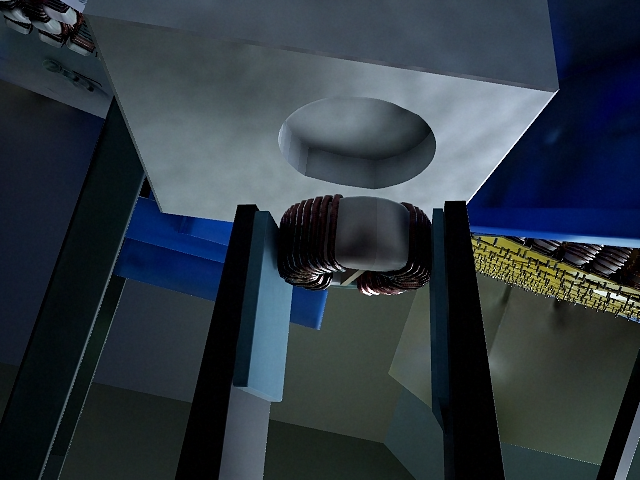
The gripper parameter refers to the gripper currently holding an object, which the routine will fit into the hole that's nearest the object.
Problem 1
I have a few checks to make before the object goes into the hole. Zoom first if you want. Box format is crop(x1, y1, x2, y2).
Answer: crop(200, 20, 500, 320)
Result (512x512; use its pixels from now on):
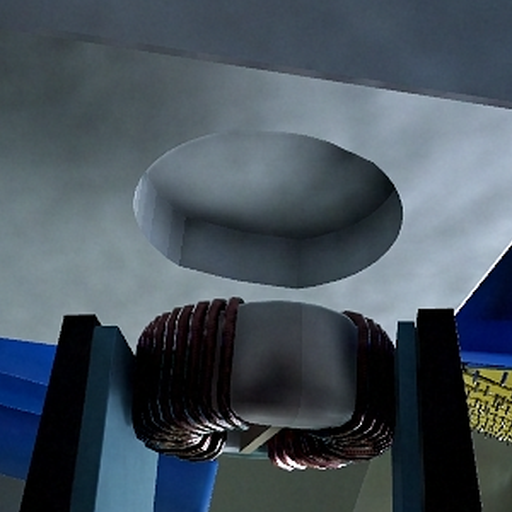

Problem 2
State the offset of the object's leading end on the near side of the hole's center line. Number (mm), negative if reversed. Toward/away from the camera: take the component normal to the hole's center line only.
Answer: +0.4

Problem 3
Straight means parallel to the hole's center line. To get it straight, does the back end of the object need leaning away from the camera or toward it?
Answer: Toward the camera

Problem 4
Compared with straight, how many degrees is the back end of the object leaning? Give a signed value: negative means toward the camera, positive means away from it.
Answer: +8°

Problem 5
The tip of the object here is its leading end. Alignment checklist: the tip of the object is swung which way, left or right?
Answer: left
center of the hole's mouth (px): (266, 220)
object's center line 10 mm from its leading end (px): (263, 401)
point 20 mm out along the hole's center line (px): (257, 334)
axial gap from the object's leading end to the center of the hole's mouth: 20.2 mm
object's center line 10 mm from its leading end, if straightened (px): (260, 397)
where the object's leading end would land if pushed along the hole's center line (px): (274, 219)
